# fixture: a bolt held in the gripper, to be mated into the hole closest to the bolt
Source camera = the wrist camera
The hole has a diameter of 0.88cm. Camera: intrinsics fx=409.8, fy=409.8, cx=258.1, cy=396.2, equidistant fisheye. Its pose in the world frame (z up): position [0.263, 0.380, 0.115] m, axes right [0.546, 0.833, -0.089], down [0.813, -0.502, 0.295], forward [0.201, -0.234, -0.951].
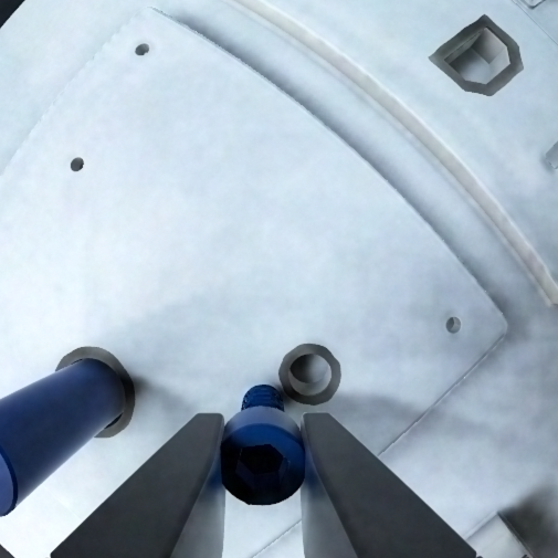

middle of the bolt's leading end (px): [263, 403]
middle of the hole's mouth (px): [310, 375]
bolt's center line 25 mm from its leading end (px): [262, 456]
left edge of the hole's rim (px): [288, 373]
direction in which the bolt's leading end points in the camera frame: [0.01, -0.30, 0.95]
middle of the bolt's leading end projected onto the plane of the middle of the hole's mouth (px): [263, 399]
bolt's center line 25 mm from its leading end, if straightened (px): [249, 456]
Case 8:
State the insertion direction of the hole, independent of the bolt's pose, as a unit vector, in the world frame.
[0.00, 0.00, -1.00]
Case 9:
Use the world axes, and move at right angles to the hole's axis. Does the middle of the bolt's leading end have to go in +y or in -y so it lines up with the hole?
+y
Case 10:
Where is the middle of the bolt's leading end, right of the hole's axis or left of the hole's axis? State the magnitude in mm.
left, 9.1 mm
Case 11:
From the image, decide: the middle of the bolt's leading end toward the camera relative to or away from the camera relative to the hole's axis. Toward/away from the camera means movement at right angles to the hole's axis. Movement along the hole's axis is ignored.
away
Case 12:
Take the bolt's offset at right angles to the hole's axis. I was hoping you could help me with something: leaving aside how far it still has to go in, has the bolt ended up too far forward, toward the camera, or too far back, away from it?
back
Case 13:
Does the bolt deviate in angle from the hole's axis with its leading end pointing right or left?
left
